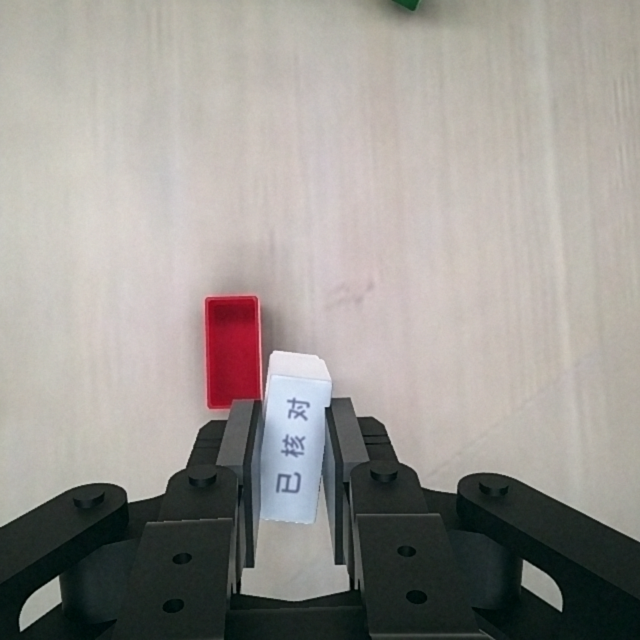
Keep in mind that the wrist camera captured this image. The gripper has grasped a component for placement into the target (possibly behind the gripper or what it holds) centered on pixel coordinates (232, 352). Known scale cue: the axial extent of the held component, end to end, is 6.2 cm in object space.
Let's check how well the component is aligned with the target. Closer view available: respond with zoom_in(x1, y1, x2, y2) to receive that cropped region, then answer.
zoom_in(100, 260, 430, 590)
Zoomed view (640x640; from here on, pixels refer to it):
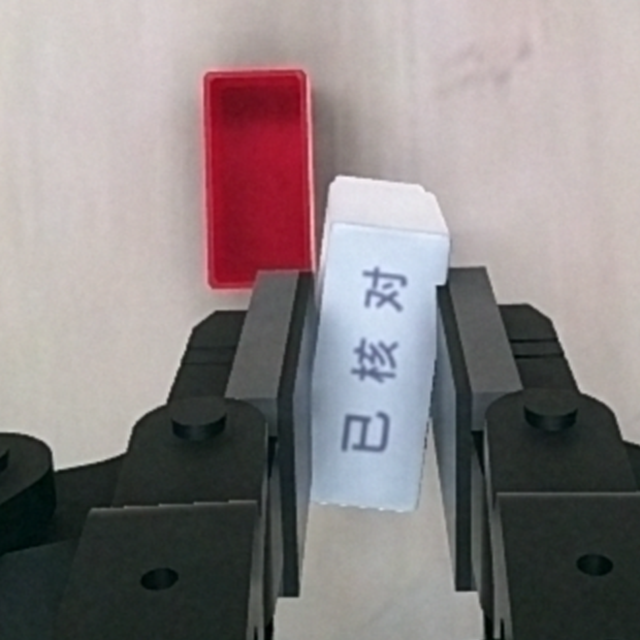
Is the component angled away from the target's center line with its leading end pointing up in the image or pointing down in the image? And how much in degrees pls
up, 5°
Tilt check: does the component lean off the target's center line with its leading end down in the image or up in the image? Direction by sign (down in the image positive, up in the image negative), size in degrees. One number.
-5
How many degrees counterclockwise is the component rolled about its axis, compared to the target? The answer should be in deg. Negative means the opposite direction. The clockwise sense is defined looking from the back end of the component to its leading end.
-9
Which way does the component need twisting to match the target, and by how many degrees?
Counterclockwise, 9°
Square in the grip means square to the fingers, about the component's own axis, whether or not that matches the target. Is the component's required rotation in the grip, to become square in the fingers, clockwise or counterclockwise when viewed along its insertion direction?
Counterclockwise
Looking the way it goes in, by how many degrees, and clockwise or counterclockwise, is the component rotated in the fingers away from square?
It's rotated 8° clockwise away from square.
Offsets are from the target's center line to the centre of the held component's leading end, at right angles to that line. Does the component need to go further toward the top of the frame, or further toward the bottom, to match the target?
Further toward the top
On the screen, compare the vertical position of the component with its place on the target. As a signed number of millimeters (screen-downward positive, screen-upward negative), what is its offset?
+17.3 mm
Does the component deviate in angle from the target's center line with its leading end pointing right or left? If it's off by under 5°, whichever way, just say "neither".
neither
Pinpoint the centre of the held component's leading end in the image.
(366, 282)
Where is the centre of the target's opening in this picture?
(257, 178)
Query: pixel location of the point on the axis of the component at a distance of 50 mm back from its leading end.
(371, 347)
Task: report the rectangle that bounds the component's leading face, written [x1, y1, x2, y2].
[309, 174, 424, 388]
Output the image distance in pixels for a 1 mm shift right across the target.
5.9
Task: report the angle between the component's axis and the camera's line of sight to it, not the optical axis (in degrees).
9°
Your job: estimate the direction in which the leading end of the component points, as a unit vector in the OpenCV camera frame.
[-0.06, -0.03, 1.00]
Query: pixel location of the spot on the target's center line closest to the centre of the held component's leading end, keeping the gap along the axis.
(255, 178)
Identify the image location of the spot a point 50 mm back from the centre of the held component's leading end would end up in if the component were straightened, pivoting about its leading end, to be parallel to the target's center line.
(372, 312)
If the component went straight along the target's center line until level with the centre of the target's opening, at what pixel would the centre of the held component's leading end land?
(366, 280)
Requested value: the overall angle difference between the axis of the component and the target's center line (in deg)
5°
